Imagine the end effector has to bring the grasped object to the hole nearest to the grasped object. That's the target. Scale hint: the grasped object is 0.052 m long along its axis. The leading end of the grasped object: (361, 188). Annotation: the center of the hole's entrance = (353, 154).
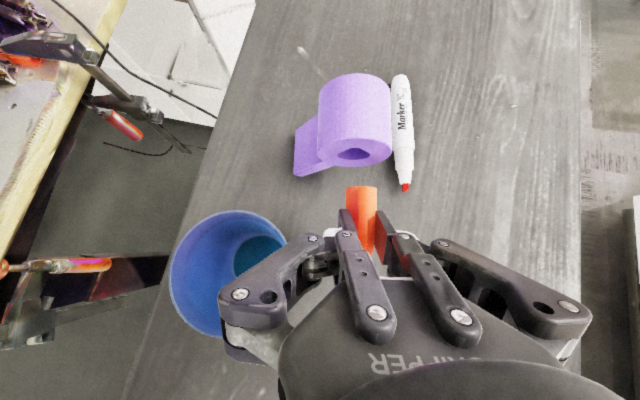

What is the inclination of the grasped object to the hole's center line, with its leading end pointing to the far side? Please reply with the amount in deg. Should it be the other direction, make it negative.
-3

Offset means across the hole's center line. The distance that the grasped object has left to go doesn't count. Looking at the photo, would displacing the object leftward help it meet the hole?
Yes

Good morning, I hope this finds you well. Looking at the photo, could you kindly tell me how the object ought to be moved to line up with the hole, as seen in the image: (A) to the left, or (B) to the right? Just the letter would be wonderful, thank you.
A
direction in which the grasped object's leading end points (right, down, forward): [0.04, -0.99, 0.14]
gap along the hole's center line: 26.4 mm
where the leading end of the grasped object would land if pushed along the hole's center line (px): (361, 154)
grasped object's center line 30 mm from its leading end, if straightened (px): (361, 229)
